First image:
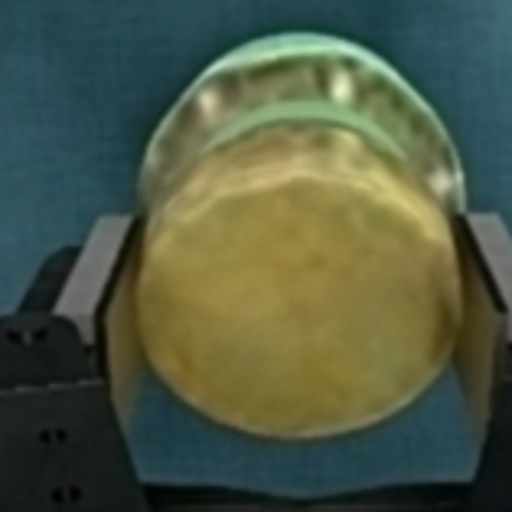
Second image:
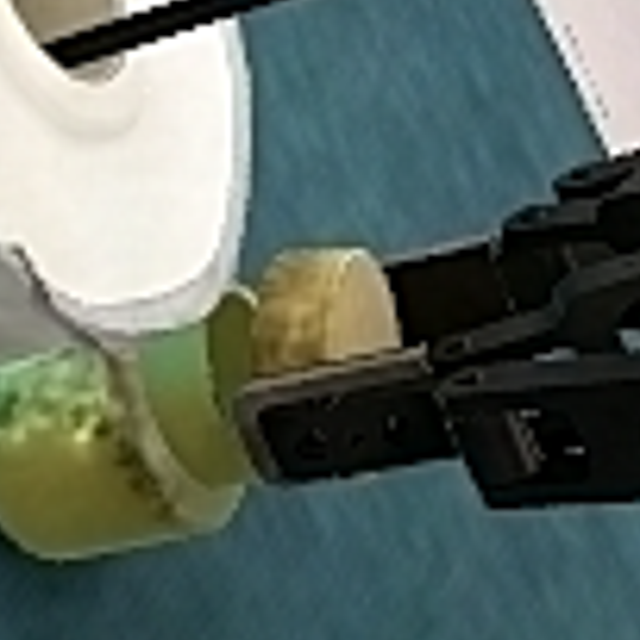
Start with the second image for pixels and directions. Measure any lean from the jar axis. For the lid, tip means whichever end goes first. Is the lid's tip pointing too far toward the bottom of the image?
No
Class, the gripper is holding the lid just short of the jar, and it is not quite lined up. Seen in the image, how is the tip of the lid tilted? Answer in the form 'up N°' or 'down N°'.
up 14°
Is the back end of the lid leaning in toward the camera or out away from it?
away
